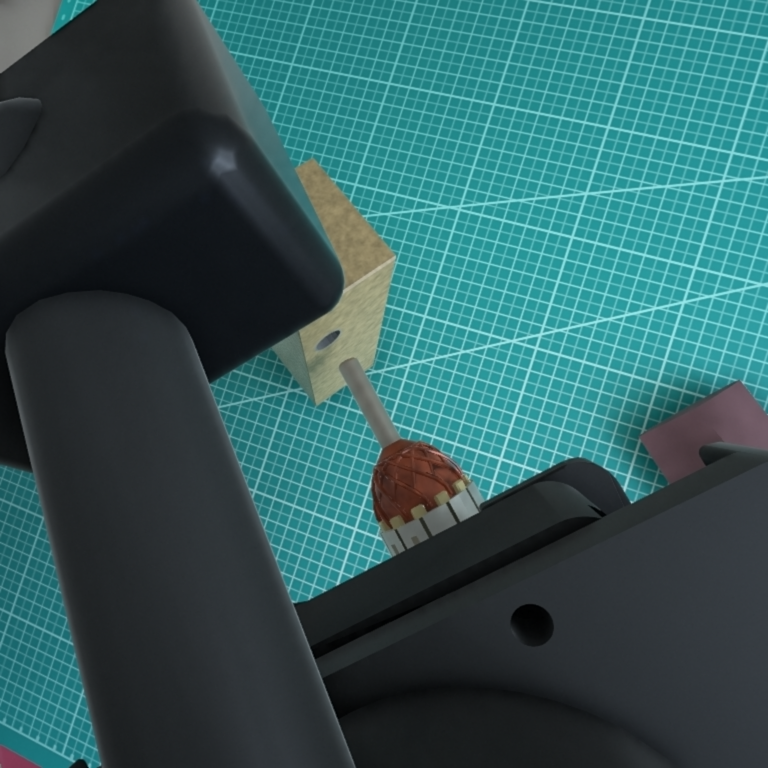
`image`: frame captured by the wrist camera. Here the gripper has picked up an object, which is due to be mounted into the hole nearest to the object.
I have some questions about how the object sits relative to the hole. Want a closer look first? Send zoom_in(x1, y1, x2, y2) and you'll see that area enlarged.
zoom_in(300, 320, 440, 460)
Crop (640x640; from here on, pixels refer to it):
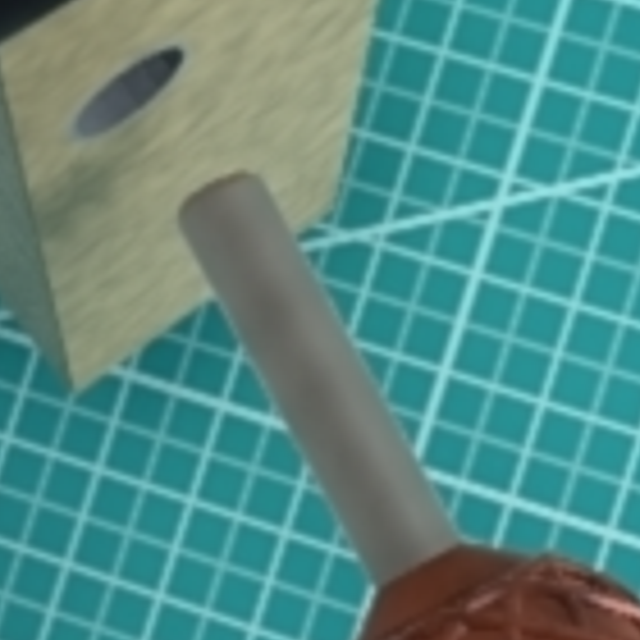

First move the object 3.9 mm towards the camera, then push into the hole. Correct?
No. Tilt the object's tail end 9 degrees right, pivoting on its leading end. Then make that move, and guide it straight in.

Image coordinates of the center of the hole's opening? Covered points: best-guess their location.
(129, 92)

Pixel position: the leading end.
(213, 189)

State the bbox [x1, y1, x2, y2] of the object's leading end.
[169, 164, 256, 214]

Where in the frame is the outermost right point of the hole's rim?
(183, 50)

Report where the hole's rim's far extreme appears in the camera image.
(141, 108)

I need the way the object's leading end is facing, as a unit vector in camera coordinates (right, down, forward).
[-0.48, -0.87, 0.13]

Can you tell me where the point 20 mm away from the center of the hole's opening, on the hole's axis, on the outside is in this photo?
(315, 329)

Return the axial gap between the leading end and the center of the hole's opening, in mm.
7.7

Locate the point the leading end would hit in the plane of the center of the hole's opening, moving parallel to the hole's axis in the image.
(144, 102)
